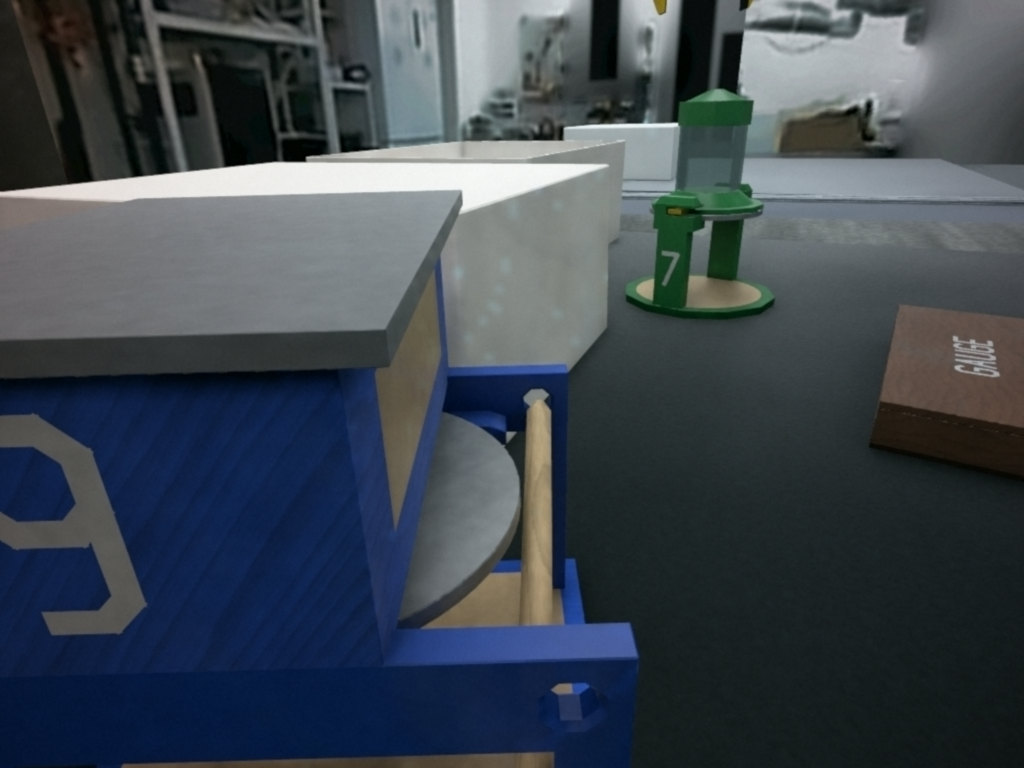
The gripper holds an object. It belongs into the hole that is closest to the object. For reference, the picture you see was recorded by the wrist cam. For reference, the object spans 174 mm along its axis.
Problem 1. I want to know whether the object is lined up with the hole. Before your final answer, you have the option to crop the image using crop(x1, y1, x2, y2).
crop(490, 340, 600, 450)
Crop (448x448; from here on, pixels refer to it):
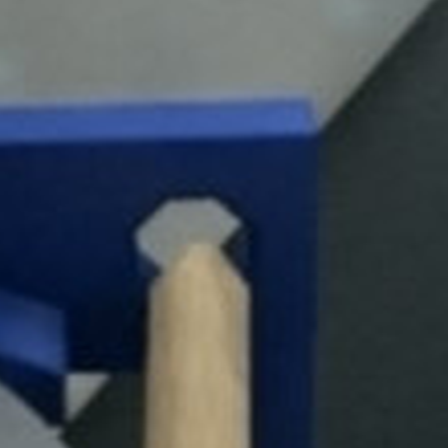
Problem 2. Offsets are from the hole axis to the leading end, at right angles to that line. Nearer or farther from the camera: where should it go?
farther
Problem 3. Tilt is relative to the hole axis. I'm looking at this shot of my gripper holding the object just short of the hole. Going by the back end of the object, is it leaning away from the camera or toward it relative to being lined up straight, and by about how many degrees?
Away from the camera, 14°
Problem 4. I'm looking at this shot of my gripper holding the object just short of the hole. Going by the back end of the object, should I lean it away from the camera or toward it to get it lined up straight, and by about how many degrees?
Toward the camera, 14°
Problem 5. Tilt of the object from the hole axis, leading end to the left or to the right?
Right
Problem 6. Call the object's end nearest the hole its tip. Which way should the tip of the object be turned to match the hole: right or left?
Left
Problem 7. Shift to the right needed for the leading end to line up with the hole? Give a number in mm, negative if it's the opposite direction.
-0.6
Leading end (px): x=200, y=256
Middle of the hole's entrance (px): x=193, y=255
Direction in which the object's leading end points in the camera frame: [0.04, -0.63, 0.78]
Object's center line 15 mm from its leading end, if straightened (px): x=210, y=339
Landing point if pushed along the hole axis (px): x=198, y=242
